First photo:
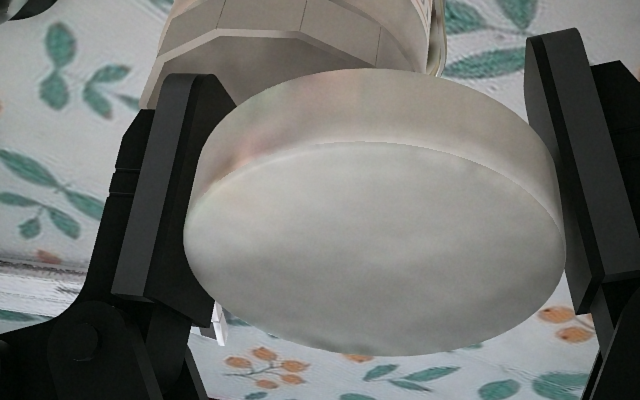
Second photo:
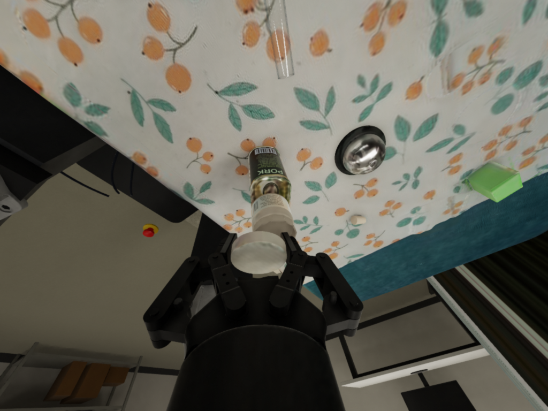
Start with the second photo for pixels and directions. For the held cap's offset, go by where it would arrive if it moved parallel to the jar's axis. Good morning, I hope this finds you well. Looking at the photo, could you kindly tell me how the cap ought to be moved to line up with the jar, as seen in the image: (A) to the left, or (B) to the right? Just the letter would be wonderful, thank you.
B
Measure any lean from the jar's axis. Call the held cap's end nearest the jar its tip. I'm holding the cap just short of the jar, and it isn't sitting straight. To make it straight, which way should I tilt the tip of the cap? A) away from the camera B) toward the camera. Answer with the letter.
A
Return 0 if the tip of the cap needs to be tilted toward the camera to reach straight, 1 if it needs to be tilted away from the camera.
1
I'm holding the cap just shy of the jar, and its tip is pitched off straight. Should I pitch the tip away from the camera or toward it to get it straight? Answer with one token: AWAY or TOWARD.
AWAY
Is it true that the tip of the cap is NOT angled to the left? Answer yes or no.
yes
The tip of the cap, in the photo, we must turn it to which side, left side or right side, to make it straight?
left
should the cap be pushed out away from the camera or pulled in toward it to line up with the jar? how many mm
pushed out away from the camera, 1.2 mm
